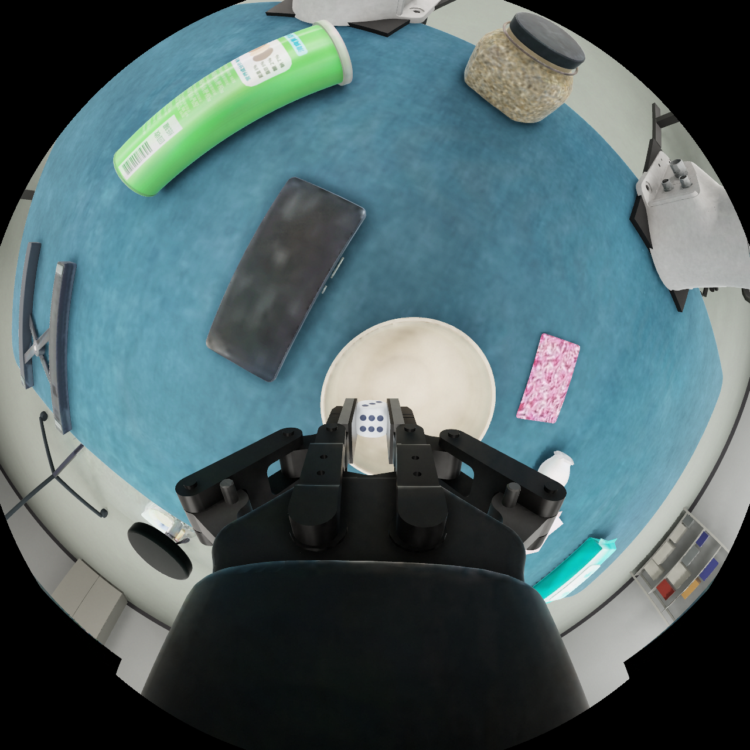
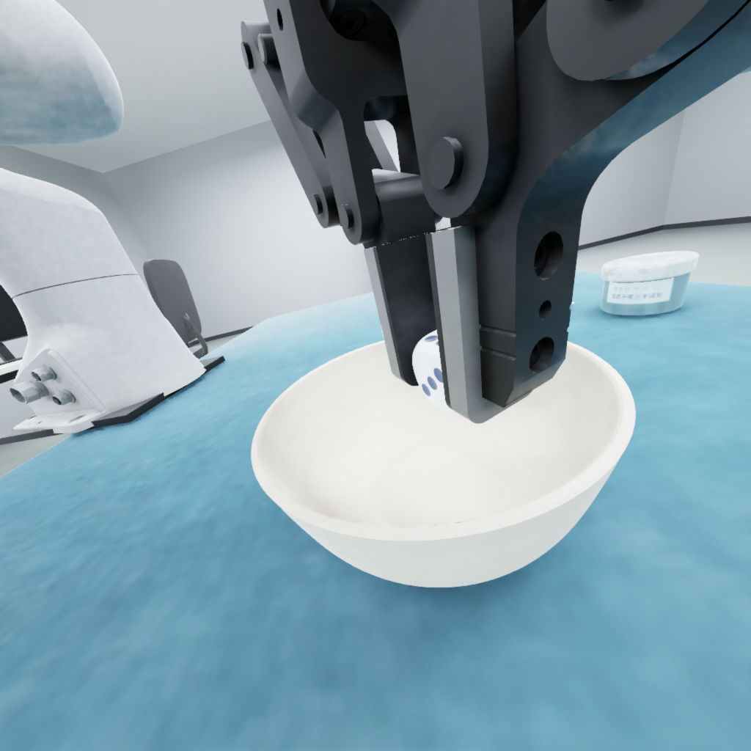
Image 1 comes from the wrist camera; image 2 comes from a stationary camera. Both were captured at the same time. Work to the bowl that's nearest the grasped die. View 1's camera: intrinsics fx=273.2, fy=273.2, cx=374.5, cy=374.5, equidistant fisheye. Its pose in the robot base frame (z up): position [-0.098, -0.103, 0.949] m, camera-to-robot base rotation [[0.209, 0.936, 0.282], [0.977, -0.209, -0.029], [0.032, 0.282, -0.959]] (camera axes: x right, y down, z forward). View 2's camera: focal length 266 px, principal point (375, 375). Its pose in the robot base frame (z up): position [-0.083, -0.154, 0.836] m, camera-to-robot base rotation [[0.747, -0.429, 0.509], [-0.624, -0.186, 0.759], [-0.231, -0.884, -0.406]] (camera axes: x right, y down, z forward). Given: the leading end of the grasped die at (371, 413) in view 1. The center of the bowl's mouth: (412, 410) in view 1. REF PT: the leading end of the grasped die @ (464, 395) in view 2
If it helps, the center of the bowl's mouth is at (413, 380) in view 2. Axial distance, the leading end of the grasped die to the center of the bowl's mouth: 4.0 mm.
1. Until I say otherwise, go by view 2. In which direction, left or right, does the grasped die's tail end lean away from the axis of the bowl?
left
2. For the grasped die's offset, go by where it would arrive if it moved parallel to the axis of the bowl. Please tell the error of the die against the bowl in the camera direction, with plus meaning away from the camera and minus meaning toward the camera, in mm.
-21.2 mm
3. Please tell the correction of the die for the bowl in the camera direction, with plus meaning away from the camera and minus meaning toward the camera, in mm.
+21.2 mm
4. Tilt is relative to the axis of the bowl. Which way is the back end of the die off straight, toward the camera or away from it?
Toward the camera, by 4°.
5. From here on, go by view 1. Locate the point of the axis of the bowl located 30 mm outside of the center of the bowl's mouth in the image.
(421, 432)
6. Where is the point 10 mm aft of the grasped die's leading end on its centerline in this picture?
(371, 418)
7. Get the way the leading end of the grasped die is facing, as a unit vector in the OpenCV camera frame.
[-0.02, -0.19, 0.98]
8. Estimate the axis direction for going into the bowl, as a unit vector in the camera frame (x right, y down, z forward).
[-0.03, -0.28, 0.96]
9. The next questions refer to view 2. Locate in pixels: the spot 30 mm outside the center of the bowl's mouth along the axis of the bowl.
(397, 298)
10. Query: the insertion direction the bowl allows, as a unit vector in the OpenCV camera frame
[0.23, 0.88, 0.41]
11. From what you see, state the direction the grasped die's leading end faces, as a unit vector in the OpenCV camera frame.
[0.31, 0.84, 0.45]
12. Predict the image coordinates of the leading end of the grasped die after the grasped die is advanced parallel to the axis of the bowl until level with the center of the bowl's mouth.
(465, 407)
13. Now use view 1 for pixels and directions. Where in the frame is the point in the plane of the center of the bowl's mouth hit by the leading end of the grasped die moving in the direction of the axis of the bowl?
(371, 410)
